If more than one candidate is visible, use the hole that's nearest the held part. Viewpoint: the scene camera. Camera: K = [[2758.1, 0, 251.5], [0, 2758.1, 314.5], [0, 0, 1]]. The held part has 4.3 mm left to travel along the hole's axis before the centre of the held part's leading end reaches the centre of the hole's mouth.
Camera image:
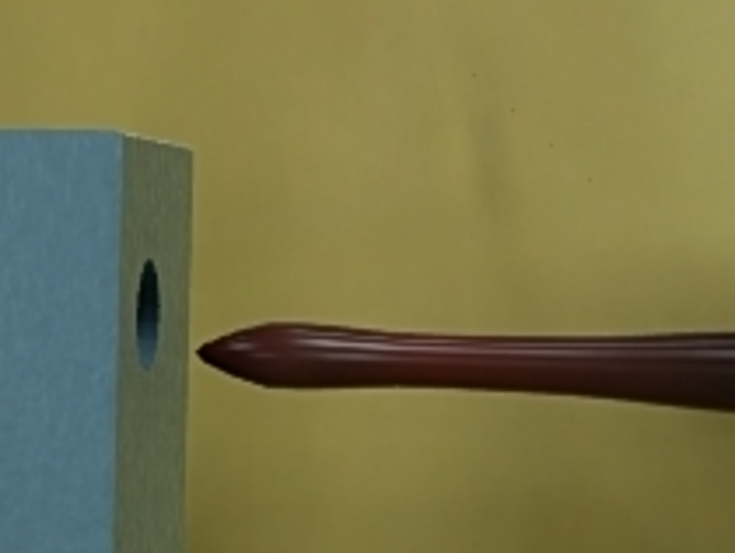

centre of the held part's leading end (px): (194, 352)
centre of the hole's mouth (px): (148, 315)
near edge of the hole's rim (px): (136, 314)
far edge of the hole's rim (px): (159, 315)
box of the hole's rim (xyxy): [136, 258, 159, 371]
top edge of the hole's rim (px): (150, 258)
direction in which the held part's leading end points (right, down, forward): [-0.99, -0.03, 0.13]
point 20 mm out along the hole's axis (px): (381, 321)
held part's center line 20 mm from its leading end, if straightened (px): (430, 359)
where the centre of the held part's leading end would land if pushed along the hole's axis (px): (145, 350)
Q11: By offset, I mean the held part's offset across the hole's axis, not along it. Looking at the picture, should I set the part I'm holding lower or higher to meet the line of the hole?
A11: higher
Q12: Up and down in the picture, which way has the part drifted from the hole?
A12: Down
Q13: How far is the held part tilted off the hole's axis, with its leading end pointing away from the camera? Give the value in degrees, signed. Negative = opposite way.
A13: -2
